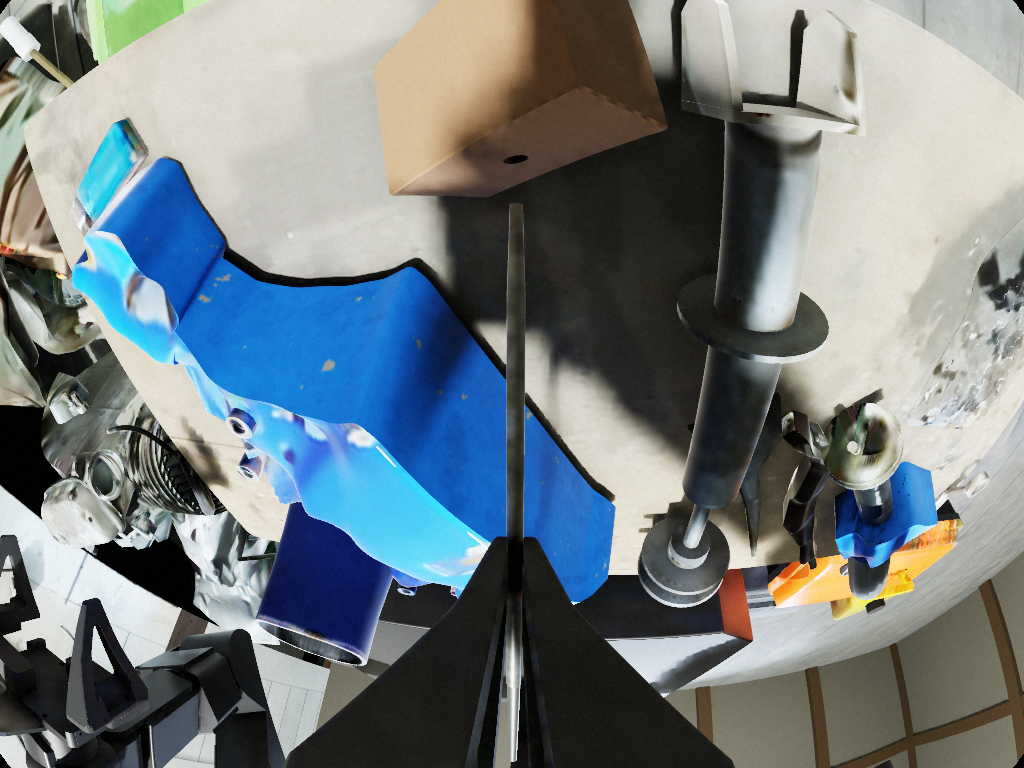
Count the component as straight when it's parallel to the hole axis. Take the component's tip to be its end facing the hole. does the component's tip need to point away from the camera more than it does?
no

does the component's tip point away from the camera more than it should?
yes

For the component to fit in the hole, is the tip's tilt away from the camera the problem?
Yes

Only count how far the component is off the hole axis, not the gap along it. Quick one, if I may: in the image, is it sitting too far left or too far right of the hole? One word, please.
left

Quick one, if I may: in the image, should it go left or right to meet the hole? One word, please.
right

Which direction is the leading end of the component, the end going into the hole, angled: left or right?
right

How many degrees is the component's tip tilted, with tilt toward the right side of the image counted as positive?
10°

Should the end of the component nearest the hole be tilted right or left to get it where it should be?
left
